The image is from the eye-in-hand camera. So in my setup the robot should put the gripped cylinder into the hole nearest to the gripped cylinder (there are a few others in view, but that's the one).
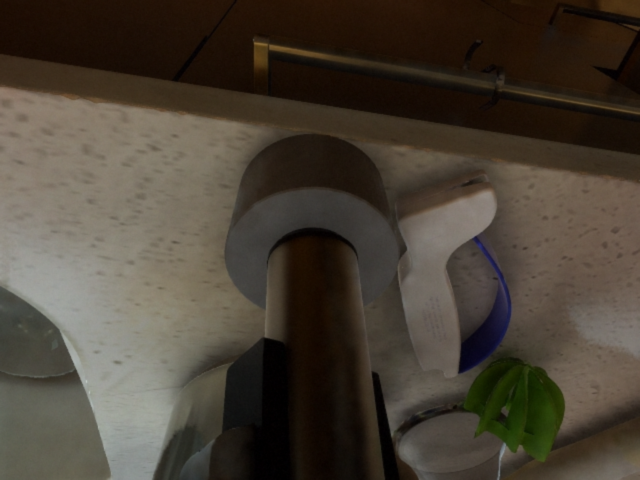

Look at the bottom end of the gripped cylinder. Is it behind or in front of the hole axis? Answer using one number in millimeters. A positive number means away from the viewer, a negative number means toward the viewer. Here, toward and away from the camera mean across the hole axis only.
-17.6
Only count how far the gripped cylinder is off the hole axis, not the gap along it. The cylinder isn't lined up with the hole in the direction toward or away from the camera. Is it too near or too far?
Too near
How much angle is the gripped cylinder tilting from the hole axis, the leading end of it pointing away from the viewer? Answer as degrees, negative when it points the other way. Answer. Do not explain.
-11
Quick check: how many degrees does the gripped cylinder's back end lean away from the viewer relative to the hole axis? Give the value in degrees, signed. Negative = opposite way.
11
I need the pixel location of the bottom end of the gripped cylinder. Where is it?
(312, 260)
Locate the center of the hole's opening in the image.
(312, 262)
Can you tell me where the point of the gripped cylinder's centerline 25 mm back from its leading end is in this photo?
(315, 321)
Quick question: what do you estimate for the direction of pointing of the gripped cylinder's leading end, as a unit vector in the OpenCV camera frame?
[-0.04, -0.76, 0.65]
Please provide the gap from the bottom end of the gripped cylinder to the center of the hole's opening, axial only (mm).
19.2
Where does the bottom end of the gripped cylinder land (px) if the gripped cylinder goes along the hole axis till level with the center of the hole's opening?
(312, 229)
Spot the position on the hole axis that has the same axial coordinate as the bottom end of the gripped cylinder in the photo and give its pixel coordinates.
(312, 295)
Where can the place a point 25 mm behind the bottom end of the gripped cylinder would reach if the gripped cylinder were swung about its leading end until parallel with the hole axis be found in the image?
(313, 312)
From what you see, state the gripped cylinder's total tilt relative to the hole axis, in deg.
11
